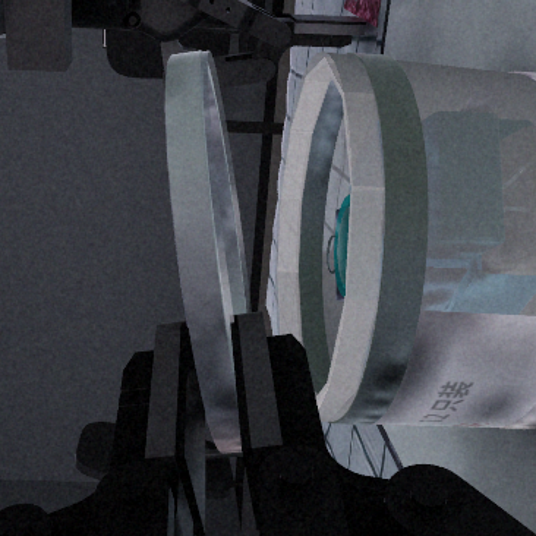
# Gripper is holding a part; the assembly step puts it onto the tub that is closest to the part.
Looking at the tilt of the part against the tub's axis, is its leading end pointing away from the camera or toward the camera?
toward
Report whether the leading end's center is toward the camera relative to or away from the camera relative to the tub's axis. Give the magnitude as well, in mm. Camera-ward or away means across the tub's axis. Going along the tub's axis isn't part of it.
toward, 9.7 mm
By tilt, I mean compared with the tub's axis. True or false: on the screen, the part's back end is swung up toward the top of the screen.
False
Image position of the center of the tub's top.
x=306, y=235
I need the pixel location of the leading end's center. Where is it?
x=237, y=251
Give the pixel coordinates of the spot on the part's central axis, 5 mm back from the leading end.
x=218, y=253
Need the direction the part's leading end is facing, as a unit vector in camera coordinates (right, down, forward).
[0.98, -0.12, -0.13]
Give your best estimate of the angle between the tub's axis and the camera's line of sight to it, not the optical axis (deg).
78.7°
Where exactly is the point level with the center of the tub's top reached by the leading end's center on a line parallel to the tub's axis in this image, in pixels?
x=312, y=254
